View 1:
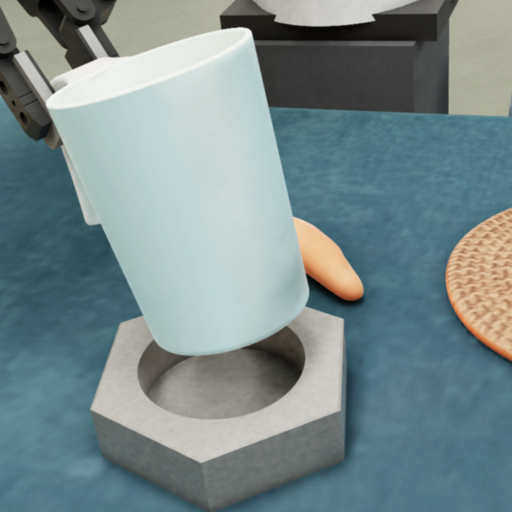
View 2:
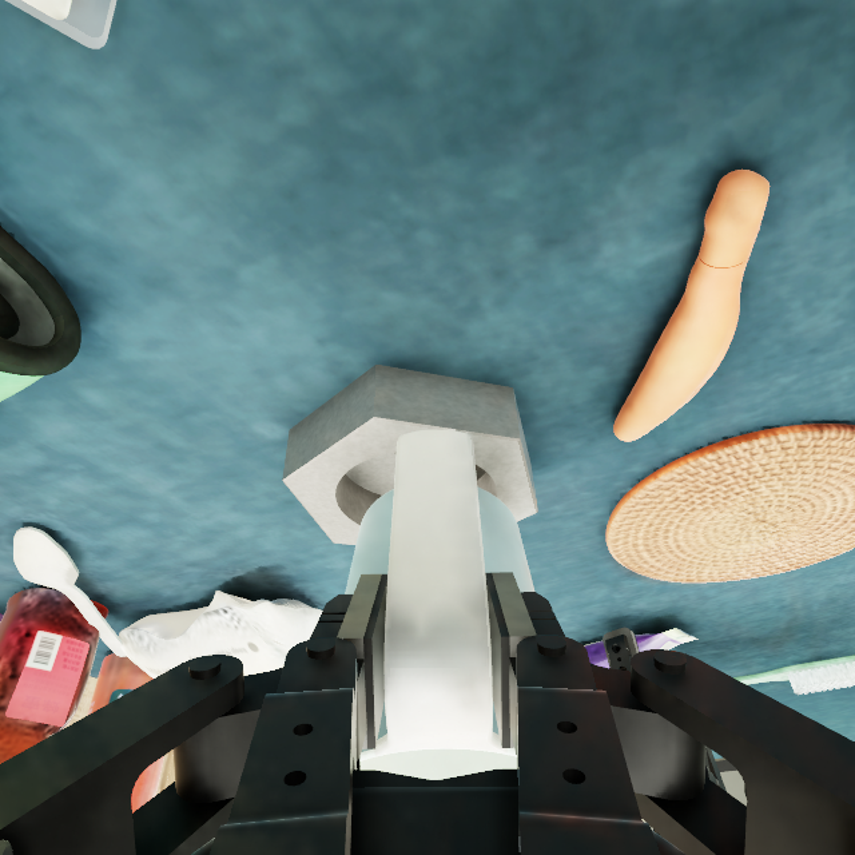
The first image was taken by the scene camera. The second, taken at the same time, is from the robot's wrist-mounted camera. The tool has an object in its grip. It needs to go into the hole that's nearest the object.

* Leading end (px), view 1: [231, 316]
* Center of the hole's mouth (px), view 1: [220, 361]
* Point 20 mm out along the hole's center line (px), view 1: [214, 322]
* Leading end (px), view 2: [438, 535]
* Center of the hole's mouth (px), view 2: [416, 498]
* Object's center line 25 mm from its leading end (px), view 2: [439, 584]
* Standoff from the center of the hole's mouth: 18.1 mm
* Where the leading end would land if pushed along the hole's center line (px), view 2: [437, 497]
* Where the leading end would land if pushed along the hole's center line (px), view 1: [237, 351]
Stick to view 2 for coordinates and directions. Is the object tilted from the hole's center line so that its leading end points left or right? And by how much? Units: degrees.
Right, 1°
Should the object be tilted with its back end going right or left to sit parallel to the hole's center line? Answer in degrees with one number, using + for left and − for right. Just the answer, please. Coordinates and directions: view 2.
-1
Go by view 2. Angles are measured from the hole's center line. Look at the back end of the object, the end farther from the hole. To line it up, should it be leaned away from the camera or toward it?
Away
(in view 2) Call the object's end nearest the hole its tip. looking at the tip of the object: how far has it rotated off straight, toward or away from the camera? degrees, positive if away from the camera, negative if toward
+15°
